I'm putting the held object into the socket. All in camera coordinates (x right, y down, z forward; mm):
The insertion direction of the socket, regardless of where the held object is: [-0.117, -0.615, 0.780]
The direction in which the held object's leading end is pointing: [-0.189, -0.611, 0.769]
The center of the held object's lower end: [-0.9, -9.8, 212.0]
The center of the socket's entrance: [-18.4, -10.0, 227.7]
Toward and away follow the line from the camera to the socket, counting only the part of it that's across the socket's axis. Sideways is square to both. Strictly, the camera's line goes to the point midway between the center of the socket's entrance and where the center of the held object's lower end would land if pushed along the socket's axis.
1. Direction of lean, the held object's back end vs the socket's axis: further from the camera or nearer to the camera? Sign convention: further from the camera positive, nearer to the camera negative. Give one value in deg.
1
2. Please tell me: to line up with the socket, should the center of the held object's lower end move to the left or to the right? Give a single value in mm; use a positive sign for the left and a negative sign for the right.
16.7
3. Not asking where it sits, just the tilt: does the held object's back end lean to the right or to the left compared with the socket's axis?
right
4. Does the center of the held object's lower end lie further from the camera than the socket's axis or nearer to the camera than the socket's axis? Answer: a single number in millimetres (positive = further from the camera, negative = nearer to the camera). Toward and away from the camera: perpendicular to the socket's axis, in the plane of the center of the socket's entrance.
-8.2
